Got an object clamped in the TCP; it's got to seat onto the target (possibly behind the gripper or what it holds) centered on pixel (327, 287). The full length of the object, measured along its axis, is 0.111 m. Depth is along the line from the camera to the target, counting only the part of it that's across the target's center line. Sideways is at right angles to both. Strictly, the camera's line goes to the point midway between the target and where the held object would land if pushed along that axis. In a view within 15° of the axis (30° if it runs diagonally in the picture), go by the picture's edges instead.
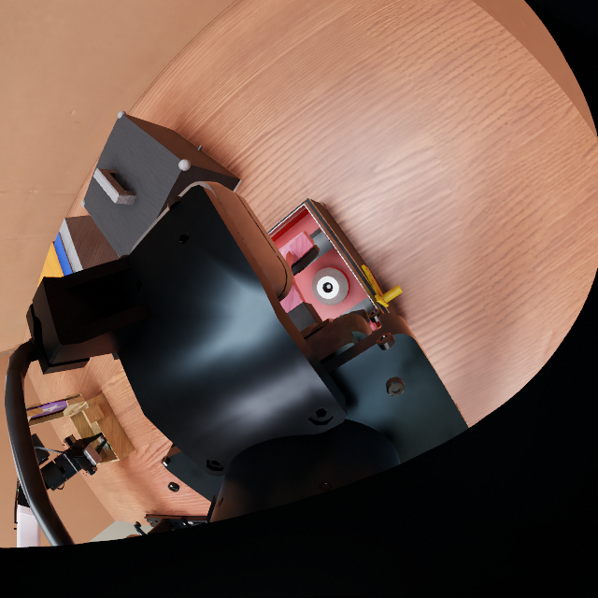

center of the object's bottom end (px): [323, 289]
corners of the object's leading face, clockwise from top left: [277, 250], [295, 236], [365, 326], [347, 338]
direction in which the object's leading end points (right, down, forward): [0.10, -0.32, 0.94]
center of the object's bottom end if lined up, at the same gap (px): [322, 290]
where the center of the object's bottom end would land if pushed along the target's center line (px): [328, 287]
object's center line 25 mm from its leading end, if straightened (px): [314, 294]
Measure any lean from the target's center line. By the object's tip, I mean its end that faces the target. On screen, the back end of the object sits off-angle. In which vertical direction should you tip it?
Up
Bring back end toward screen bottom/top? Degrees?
Toward screen top, 15°
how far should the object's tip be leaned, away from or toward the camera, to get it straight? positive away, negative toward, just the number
-10°
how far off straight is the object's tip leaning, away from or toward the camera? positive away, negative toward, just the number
+10°
